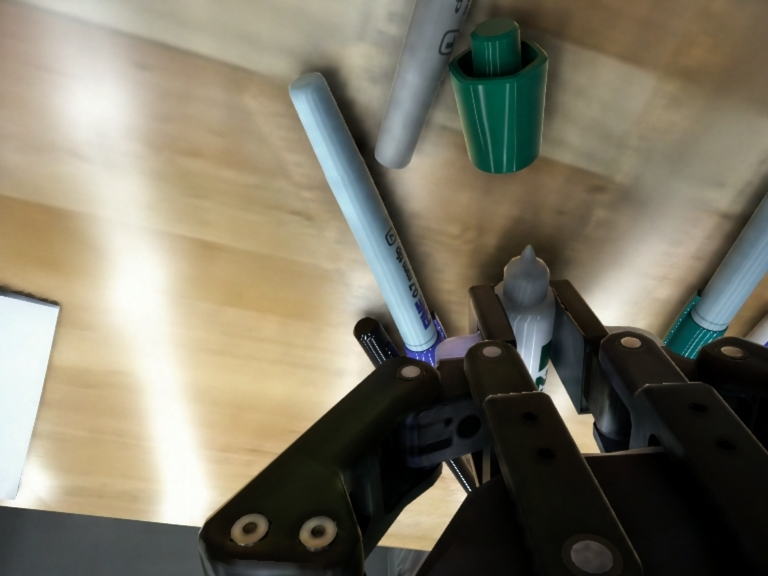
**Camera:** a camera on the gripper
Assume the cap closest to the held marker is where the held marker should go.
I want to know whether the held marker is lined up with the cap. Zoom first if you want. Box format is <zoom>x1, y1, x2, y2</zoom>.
<zoom>380, 130, 670, 420</zoom>
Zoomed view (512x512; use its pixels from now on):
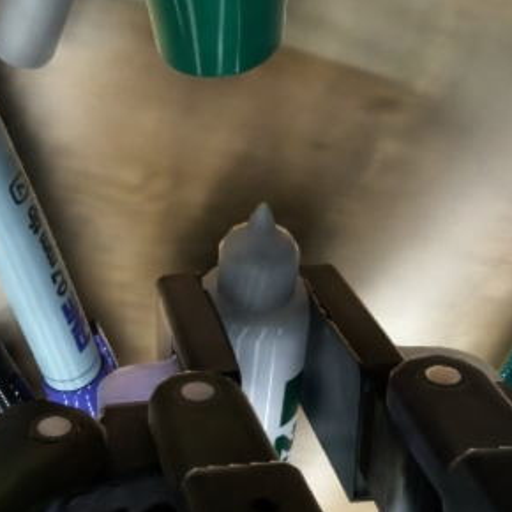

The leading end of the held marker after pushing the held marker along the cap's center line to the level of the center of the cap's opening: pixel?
[257, 34]

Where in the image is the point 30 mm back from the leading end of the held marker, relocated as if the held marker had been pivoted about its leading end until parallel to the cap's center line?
[267, 336]

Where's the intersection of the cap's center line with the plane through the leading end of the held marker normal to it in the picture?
[230, 209]

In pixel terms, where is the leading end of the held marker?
[263, 204]

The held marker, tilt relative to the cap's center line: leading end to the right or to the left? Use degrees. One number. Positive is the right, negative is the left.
7.0

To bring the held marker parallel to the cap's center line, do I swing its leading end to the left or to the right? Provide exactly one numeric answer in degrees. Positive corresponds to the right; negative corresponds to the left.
-7.0

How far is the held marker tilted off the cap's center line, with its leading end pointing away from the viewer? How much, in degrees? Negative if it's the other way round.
10.9

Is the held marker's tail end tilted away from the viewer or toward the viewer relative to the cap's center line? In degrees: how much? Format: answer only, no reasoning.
toward, 10.9°

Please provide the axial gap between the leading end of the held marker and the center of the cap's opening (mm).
29.1 mm

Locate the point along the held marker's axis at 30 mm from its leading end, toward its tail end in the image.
[246, 360]

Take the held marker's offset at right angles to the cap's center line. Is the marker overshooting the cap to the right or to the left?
right

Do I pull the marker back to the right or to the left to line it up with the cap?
left

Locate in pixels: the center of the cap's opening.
[219, 41]

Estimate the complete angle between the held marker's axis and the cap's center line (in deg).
12.9°

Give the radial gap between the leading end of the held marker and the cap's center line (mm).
4.8 mm
